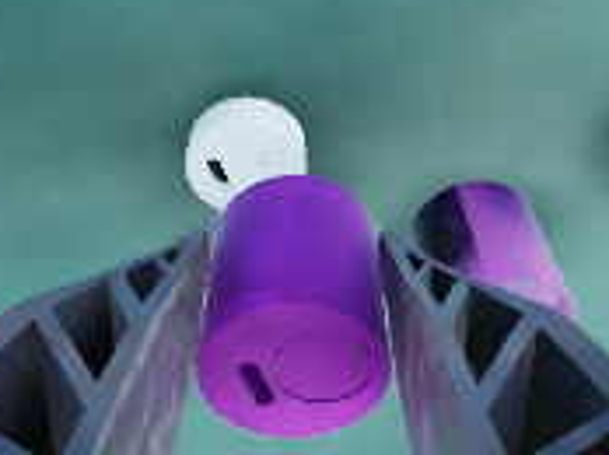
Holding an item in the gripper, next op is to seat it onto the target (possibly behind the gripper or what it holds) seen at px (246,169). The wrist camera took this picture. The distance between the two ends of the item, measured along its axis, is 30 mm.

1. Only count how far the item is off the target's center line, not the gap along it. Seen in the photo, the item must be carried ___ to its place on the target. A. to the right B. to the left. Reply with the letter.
B

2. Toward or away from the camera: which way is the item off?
Away from the camera
